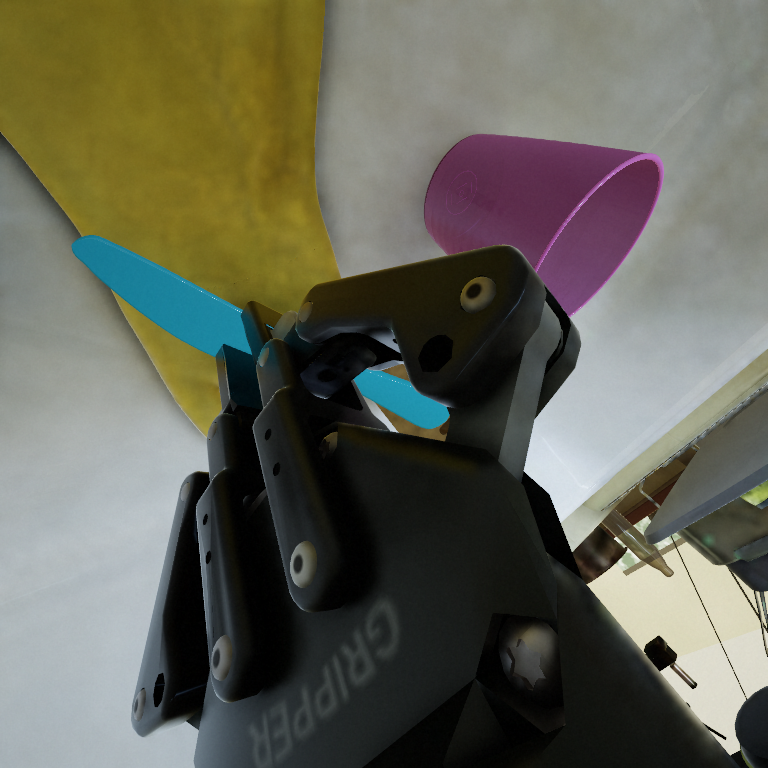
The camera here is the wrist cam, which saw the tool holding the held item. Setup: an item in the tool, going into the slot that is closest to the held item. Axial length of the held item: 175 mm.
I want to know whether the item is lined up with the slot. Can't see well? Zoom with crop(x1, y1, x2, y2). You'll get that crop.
crop(350, 320, 530, 500)
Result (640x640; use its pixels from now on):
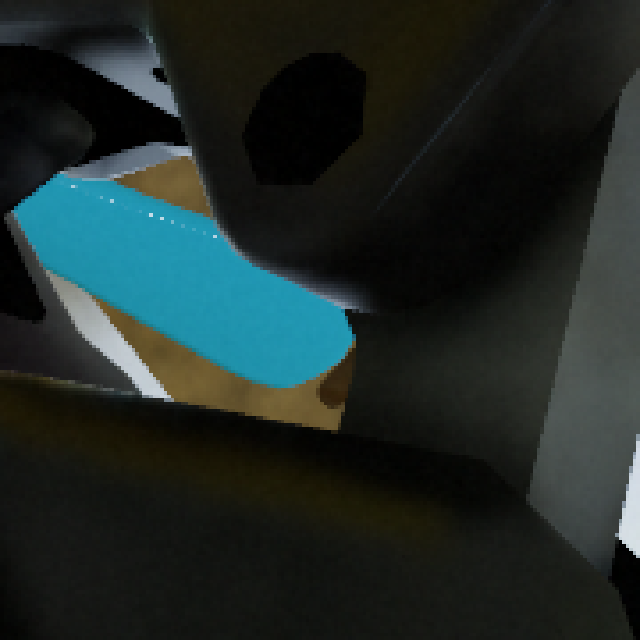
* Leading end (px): (337, 349)
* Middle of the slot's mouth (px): (370, 357)
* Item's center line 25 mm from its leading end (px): (238, 304)
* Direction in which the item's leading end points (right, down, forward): [0.72, 0.34, 0.60]
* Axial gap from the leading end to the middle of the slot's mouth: 15 mm
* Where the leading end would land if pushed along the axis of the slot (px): (372, 357)
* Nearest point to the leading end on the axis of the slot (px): (335, 348)
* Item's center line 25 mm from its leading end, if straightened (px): (268, 331)

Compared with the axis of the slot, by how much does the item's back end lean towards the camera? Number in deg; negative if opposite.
-16.1

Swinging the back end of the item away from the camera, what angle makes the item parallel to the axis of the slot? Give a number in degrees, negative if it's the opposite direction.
-16.1

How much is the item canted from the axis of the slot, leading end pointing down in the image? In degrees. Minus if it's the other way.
6.9

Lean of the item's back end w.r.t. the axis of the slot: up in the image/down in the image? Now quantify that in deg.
6.9° up
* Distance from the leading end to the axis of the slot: 0 mm
